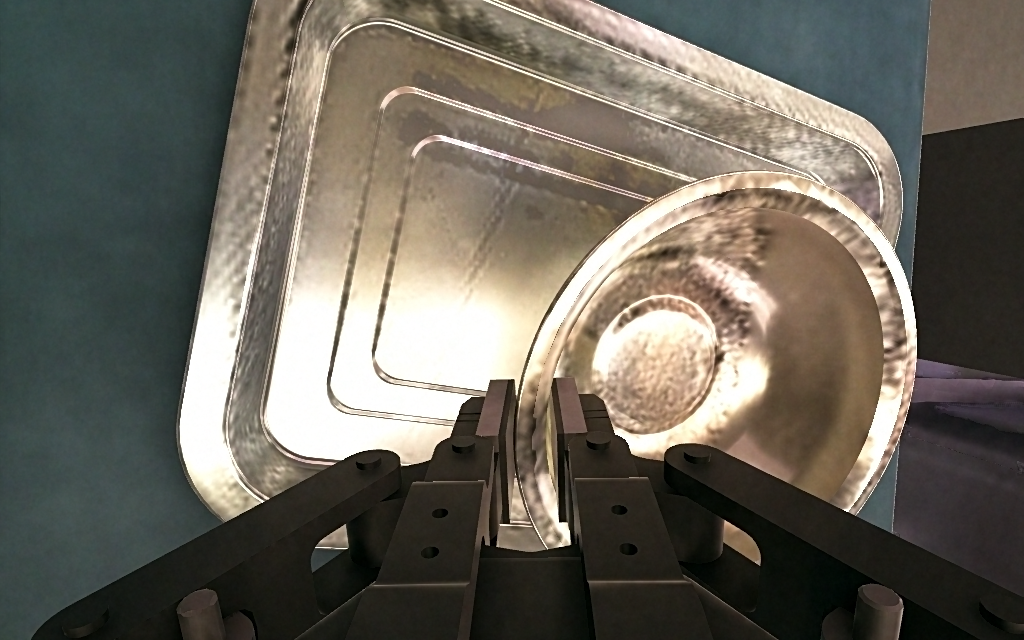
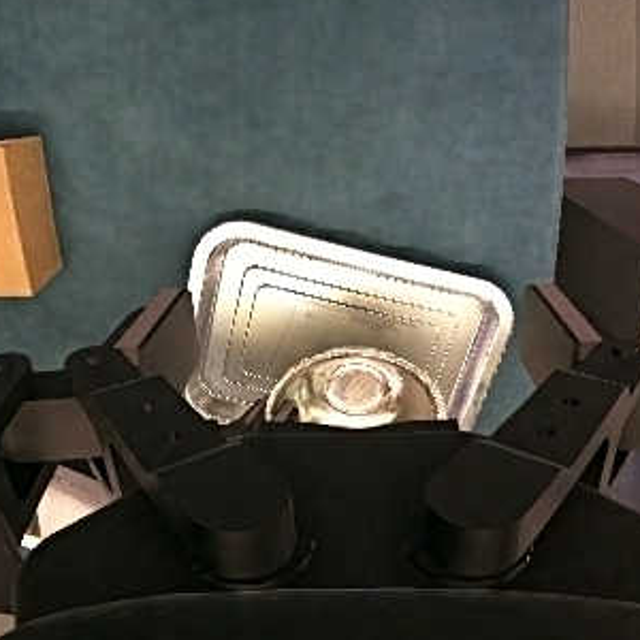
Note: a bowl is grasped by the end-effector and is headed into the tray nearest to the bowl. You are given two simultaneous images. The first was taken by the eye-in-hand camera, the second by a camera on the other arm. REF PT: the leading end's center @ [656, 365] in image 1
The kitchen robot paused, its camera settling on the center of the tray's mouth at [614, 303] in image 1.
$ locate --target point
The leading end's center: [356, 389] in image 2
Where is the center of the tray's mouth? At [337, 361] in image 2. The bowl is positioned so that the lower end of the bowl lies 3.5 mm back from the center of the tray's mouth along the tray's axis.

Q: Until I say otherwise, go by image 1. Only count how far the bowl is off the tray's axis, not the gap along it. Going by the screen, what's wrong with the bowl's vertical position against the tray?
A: It's low

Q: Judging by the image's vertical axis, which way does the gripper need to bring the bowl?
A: Up

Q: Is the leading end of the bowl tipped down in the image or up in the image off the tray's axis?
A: Up

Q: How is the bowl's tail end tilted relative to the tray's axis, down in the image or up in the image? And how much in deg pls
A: Down, 6°

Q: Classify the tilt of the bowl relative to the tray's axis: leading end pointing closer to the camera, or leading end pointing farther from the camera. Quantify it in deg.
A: Farther, 1°

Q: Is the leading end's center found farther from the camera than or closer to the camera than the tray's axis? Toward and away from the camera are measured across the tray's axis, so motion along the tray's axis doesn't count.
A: Farther
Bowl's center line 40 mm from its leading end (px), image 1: [730, 407]
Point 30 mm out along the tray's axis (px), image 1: [665, 313]
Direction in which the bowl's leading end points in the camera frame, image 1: [-0.29, -0.22, 0.93]
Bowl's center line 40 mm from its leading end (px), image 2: [355, 421]
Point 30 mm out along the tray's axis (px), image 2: [337, 381]
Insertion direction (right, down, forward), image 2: [-0.03, -0.21, 0.98]
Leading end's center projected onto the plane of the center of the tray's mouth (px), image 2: [356, 386]
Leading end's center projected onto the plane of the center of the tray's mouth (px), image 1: [650, 363]
